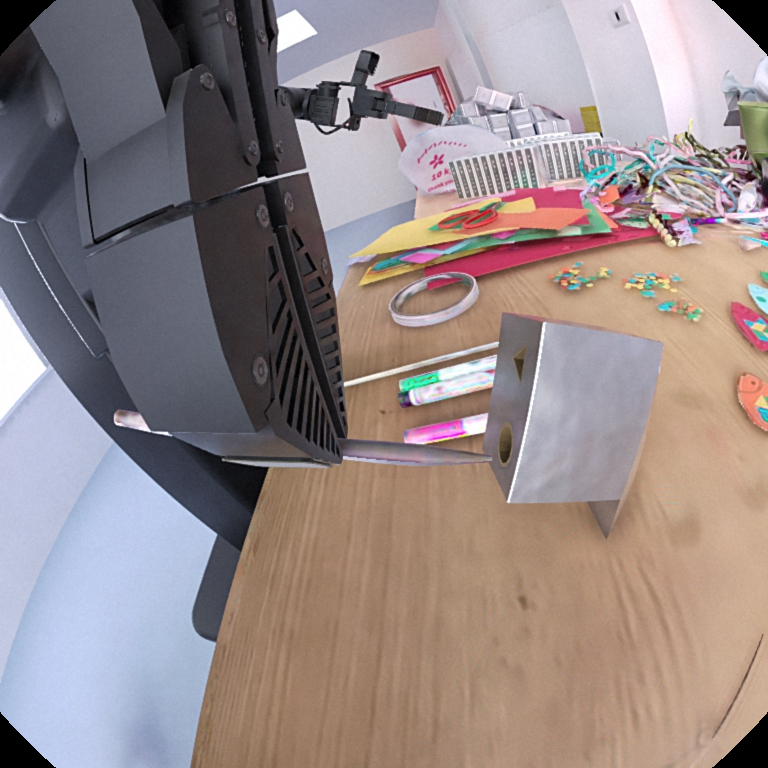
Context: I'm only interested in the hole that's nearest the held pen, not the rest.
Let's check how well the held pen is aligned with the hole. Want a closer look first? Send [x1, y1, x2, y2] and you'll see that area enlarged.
[380, 380, 530, 530]
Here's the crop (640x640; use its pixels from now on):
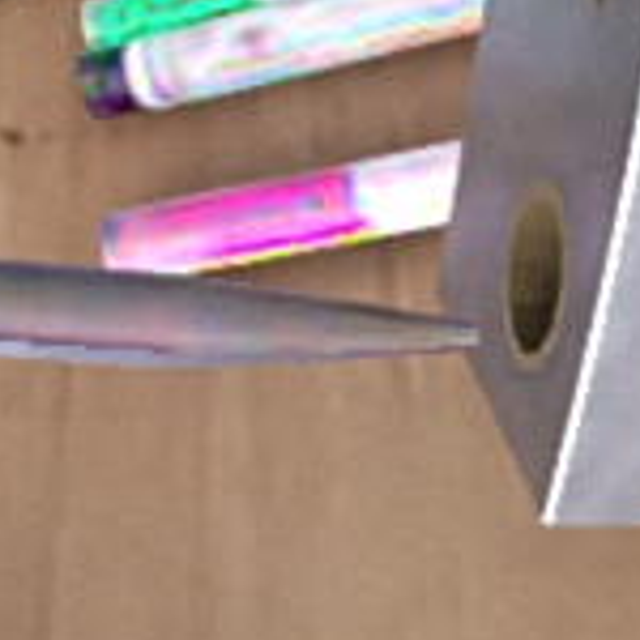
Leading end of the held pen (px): (474, 336)
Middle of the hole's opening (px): (534, 274)
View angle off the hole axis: 71°
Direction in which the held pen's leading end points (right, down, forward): [1.00, 0.08, -0.03]
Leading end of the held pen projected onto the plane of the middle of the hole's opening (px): (527, 338)
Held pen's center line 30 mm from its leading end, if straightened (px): (60, 311)
